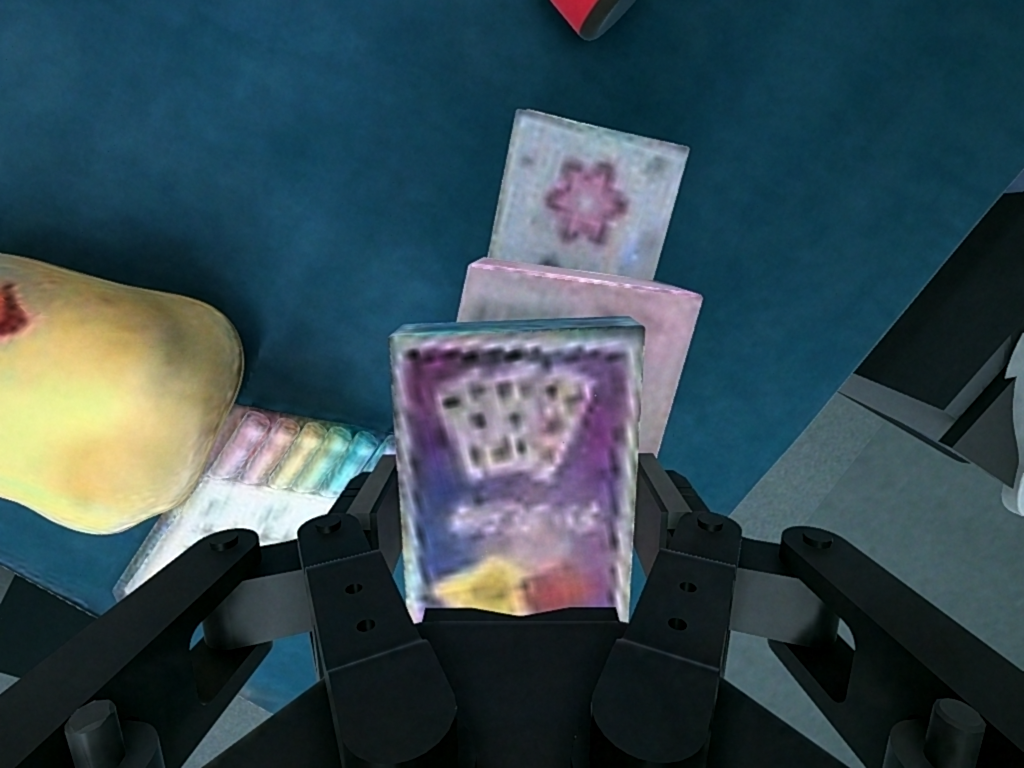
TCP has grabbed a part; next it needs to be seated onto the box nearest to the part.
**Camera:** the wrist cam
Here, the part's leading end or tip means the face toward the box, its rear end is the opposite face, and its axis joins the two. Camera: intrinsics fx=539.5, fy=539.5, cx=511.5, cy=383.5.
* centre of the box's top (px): x=543, y=442
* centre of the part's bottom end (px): x=516, y=478
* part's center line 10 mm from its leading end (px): x=516, y=493
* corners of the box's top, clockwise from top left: x=457, y=246, x=705, y=297, x=615, y=607, x=404, y=568
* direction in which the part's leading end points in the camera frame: [0.00, -0.25, 0.97]
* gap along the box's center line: 2.9 mm
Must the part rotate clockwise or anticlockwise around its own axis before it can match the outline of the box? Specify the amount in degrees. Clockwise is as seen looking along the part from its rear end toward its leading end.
11° clockwise
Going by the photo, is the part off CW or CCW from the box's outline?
It's off 11° CCW.
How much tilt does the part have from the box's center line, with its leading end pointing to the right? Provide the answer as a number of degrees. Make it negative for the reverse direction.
-1
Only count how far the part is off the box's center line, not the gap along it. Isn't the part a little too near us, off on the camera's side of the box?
No
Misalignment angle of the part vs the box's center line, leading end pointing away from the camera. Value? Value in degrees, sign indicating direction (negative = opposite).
1
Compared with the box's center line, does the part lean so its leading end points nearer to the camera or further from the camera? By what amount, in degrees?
1° further
